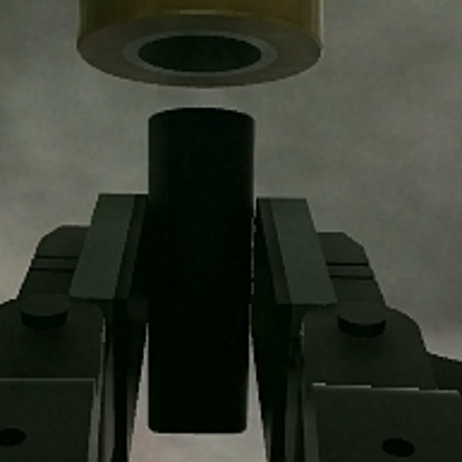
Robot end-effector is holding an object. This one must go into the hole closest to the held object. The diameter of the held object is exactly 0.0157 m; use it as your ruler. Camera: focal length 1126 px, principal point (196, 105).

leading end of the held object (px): (201, 120)
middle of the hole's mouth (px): (199, 54)
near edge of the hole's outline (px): (200, 35)
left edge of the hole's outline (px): (137, 54)
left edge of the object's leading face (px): (147, 119)
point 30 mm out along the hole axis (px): (196, 272)
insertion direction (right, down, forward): [0.01, -0.97, 0.26]
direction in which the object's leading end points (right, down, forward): [0.02, -0.97, 0.26]
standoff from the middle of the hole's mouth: 7.0 mm
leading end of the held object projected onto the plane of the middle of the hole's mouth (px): (202, 74)

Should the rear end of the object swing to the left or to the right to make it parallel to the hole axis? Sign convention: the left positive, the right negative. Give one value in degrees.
0

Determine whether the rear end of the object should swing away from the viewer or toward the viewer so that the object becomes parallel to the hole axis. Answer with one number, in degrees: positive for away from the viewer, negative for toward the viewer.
0

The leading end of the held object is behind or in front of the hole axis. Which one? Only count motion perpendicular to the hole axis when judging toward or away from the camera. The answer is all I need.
behind

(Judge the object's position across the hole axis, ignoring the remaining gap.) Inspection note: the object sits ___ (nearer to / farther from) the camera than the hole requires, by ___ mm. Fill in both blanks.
Farther from, 9.7 mm
